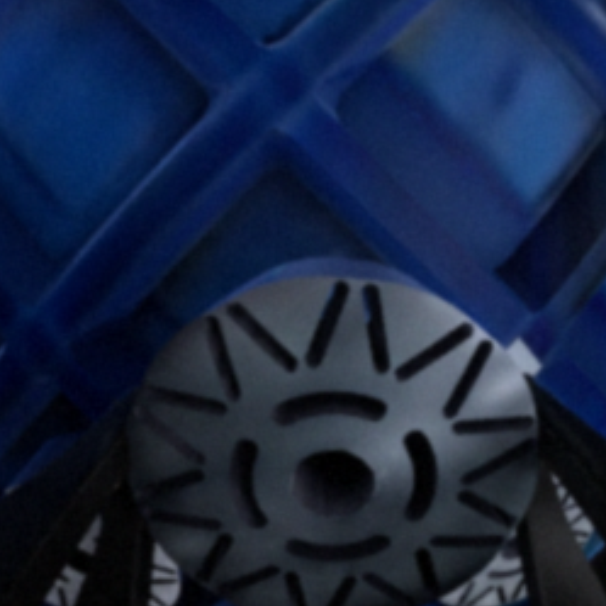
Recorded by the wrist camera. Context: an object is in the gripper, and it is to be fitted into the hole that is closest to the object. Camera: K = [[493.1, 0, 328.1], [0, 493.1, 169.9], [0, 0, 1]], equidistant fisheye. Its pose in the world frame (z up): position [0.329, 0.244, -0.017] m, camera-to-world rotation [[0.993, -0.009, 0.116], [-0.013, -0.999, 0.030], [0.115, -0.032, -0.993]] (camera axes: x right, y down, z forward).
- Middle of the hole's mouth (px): (287, 360)
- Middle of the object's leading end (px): (331, 403)
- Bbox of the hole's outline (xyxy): [60, 118, 507, 539]
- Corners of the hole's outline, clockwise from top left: (274, 118), (507, 346), (302, 539), (60, 347)
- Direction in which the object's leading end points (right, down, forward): [0.00, 0.10, 0.99]
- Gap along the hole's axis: 31.4 mm
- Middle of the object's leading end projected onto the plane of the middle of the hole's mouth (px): (319, 361)
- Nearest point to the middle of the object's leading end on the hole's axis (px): (292, 402)
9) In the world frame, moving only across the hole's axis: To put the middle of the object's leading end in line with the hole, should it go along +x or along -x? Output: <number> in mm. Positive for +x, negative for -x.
-9.7
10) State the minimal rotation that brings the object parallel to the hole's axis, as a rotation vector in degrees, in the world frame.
[4, 7, 0]
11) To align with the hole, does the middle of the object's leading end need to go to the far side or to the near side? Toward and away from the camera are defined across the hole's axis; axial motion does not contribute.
Near side
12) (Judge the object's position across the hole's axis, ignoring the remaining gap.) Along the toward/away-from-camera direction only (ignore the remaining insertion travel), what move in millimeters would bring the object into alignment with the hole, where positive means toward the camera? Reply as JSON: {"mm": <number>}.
{"mm": 2.4}
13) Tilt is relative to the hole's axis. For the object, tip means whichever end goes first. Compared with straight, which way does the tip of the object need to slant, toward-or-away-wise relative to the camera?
Toward the camera
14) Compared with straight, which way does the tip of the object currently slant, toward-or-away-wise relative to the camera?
Away from the camera
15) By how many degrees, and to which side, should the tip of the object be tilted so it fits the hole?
6° to the left
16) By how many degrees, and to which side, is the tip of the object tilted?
6° to the right
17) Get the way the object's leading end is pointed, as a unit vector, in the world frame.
[0.11, -0.07, -0.99]
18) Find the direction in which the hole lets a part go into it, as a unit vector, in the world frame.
[0.00, 0.00, -1.00]
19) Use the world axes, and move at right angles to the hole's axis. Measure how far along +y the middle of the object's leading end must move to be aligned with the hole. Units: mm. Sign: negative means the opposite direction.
+0.9
